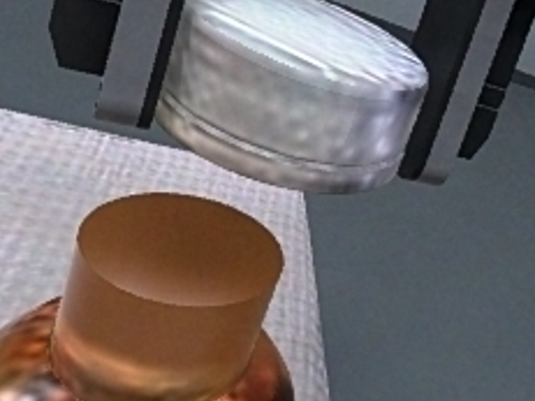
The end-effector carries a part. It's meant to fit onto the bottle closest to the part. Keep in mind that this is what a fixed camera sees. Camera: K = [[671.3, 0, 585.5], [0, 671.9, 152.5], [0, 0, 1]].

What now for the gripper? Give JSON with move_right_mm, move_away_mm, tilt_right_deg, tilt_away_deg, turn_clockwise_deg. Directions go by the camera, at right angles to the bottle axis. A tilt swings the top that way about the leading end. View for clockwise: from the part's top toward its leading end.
{"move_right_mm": -7.8, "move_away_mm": 4.1, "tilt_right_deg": 0, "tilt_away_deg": 0, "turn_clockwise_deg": 0}
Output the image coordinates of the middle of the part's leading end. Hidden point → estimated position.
(283, 128)
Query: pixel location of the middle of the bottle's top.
(189, 244)
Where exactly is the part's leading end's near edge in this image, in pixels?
(266, 185)
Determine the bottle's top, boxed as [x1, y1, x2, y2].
[77, 192, 284, 306]
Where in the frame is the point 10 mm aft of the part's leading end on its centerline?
(302, 78)
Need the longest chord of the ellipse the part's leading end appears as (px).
261 px
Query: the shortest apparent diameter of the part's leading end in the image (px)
103 px
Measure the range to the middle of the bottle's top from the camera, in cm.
14.7 cm
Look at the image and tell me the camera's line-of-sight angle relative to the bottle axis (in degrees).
54.3°
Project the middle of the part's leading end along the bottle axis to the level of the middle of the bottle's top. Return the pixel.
(229, 267)
